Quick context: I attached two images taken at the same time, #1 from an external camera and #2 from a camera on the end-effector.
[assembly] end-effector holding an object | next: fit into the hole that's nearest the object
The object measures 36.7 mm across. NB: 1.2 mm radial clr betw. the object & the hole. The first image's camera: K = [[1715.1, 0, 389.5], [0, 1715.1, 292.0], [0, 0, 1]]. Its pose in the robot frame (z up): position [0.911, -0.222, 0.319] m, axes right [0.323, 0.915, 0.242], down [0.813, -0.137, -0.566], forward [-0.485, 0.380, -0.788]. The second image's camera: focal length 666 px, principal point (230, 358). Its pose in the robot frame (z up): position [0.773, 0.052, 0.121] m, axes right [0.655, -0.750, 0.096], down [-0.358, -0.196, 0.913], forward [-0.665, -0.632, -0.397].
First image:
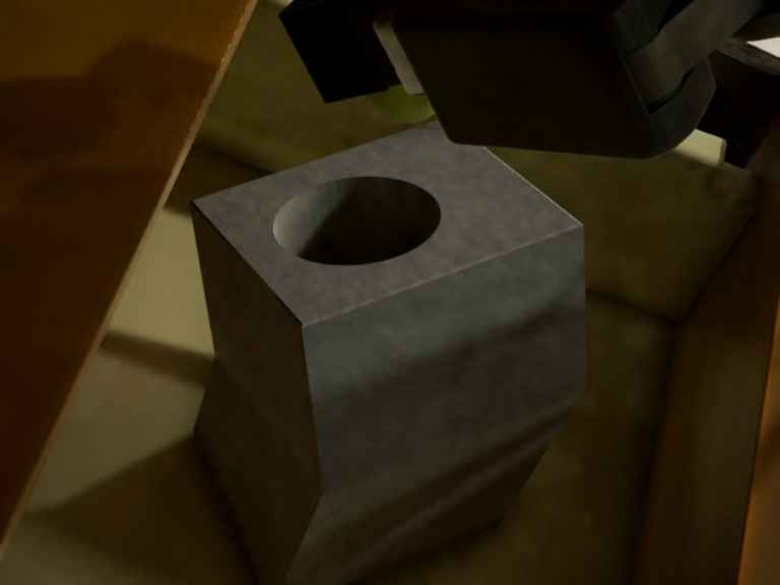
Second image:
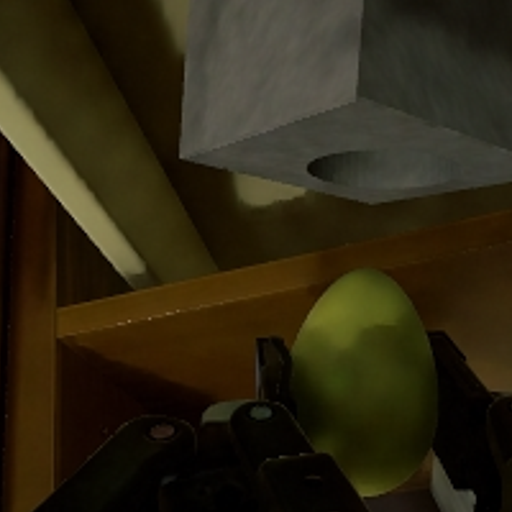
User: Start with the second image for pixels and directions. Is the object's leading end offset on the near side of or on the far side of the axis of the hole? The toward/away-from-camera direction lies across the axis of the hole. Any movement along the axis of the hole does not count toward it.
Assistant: Near side
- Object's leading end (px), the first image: (411, 118)
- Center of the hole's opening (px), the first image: (356, 219)
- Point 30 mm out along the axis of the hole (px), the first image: (344, 104)
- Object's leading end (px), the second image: (367, 268)
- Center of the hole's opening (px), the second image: (383, 171)
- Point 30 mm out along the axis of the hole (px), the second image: (374, 288)
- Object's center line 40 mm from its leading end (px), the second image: (356, 436)
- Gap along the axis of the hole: 26 mm
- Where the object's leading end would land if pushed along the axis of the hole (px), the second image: (375, 155)
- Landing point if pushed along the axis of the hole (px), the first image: (419, 219)
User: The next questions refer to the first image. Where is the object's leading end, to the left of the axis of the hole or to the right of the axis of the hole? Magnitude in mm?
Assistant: Right, 14 mm
